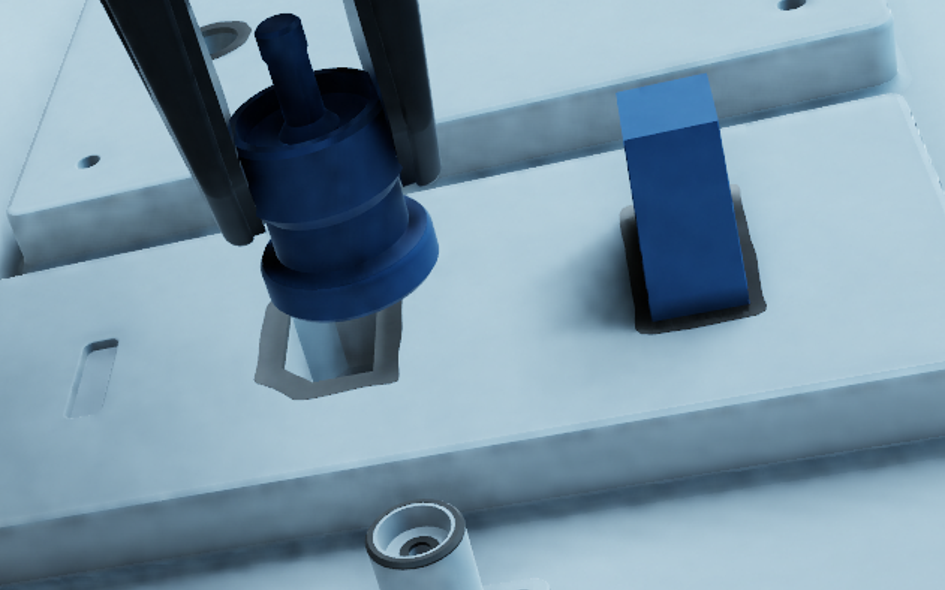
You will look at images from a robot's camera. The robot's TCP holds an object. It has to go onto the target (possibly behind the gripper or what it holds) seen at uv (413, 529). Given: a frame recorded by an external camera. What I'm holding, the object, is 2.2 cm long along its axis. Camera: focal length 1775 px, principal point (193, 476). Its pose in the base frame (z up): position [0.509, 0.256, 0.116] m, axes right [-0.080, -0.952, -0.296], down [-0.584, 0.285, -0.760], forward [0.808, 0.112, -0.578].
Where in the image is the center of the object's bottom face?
(354, 273)
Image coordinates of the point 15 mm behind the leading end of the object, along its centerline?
(301, 104)
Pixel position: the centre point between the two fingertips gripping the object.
(335, 180)
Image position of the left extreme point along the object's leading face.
(270, 300)
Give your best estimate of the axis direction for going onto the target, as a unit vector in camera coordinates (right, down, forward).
[0.30, 0.76, 0.58]
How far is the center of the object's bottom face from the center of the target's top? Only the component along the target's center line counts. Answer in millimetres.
21.4 mm
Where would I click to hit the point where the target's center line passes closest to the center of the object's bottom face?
(349, 318)
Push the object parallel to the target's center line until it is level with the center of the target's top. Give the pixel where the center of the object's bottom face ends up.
(416, 482)
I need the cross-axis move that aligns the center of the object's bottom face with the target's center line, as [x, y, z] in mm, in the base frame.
[-6.1, 1.3, 0.0]
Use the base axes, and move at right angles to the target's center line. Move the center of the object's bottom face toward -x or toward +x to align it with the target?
-x
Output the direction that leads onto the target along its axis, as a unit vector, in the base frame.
[0.00, 0.00, -1.00]
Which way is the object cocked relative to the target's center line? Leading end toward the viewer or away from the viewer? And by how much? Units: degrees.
0°
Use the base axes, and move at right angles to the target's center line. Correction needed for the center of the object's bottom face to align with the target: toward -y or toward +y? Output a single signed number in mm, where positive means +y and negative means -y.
+1.3
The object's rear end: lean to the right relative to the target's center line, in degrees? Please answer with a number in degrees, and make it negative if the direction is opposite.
-1
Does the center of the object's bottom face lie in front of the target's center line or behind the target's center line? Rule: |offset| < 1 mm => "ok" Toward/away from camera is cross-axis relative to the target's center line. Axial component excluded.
behind
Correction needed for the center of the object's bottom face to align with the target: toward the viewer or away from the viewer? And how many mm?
6.1 mm toward
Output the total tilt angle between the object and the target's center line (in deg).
1
